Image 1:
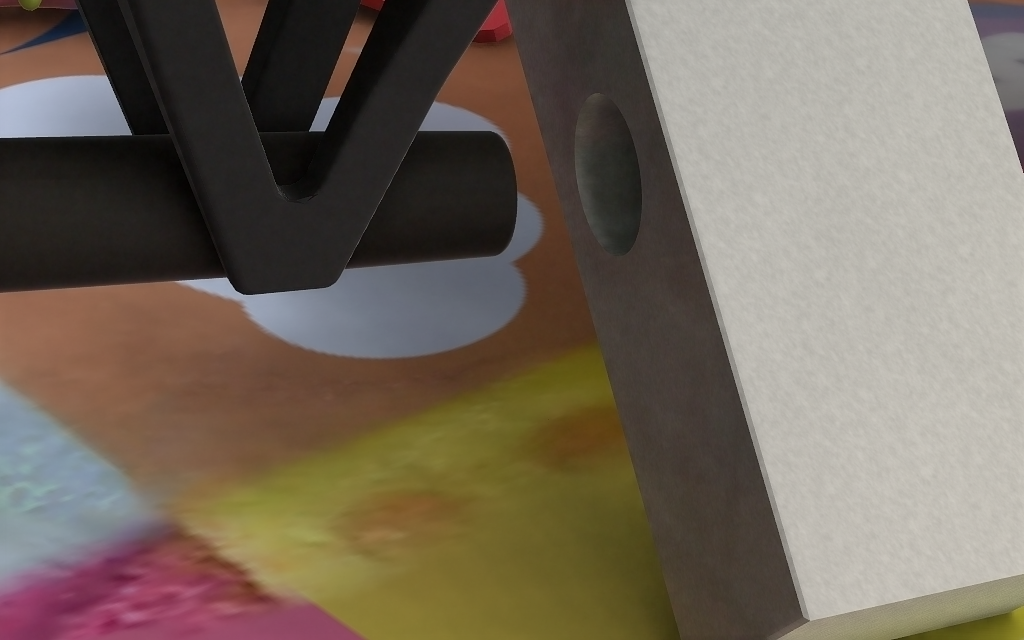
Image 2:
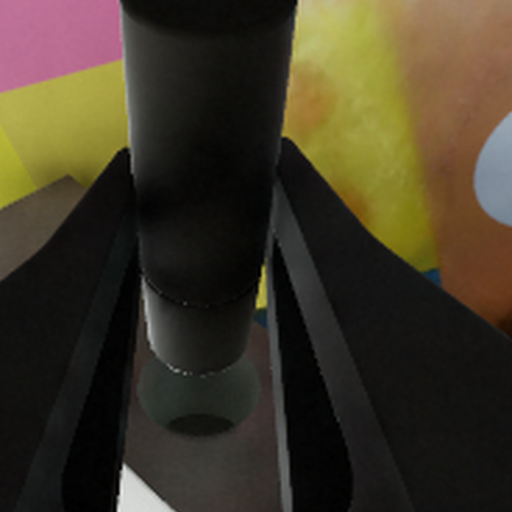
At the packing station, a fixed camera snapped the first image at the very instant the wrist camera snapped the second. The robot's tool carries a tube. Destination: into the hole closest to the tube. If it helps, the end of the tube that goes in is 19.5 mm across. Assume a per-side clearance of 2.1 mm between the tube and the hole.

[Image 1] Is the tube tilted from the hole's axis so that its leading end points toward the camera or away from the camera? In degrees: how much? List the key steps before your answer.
If it were straight, the tube would be seen about 70° from end-on
It's seen about 69° from end-on
Its rear end leans 70 - 69 = 1° toward the camera, so its leading end points away from the camera
Final answer: 1° away
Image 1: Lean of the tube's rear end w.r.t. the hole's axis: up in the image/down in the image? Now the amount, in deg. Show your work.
Leading end at [496, 193]
50 mm back along its center line: [153, 208]
If it were straight, that would be at [155, 244]
The difference has a component of 36.0 px up in the image
At about 7.37 px/mm, that's 36.0 / 7.37 = 4.9 mm
Its rear end leans asin(4.9 / 50) = 6° that way, so its leading end points down in the image
Final answer: 6° up
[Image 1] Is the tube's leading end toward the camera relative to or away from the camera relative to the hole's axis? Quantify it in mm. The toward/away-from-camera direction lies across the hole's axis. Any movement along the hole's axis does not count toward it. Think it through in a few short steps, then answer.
Image 1: leading end at [496, 193], hole at [607, 175]
Image 2: leading end at [199, 335], hole at [198, 386]
Let g be the gap along the axis, d the offset away from image 1's camera, and s the offset downward in image 1
s ≈ 0.2 mm
In image 1 it looks 16.0 mm out along the axis: 0.92 g + 0.39 d = 16.0
In image 2 it looks 0.2 mm across the axis (right is positive): 0.91 d - 0.41 s = 0.2
Solving: g = 17.3 mm, d = 0.3 mm
Final answer: 0.3 mm away
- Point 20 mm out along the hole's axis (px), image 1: [478, 194]
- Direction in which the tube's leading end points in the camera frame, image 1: [0.93, -0.06, 0.37]
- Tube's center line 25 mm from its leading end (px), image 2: [201, 254]
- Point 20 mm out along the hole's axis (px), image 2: [198, 327]
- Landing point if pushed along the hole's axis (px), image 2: [199, 384]
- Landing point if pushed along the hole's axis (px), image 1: [606, 176]
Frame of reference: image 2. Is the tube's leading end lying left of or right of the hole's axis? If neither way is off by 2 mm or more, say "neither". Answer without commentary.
neither
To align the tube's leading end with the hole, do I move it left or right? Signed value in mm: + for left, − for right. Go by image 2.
0.2
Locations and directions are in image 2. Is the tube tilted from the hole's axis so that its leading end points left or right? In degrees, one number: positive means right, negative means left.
-1
